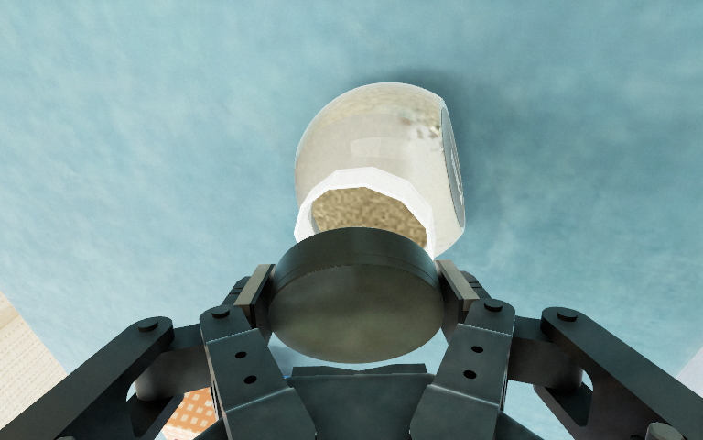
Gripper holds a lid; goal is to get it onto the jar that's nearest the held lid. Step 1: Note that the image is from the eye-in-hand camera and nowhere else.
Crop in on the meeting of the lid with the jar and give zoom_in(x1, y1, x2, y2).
zoom_in(200, 140, 480, 420)
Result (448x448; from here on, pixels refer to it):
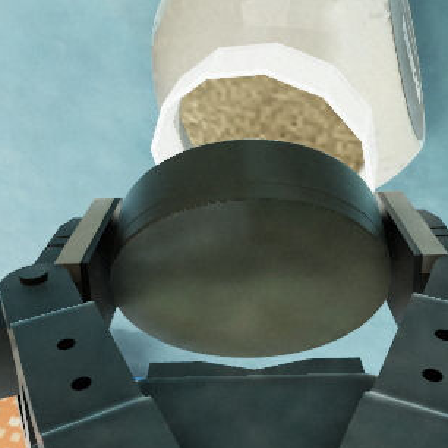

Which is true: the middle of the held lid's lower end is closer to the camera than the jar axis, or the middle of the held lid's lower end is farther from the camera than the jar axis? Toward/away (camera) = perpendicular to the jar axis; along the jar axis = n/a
Farther

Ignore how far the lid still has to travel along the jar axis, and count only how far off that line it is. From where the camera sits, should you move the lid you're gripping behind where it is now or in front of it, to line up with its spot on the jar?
In front

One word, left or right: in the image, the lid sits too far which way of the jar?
right

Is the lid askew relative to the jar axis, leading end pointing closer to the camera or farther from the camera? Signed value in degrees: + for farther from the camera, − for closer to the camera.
-4

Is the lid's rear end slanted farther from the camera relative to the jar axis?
Yes

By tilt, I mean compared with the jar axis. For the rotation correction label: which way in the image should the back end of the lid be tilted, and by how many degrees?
Left, 16°

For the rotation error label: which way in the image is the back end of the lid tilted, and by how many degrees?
Right, 16°
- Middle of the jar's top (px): (258, 169)
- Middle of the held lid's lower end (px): (249, 232)
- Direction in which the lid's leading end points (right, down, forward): [-0.01, -0.67, 0.74]
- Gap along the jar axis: 11.3 mm
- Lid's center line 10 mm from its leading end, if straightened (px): (239, 261)
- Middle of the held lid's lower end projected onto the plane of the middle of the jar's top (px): (259, 202)
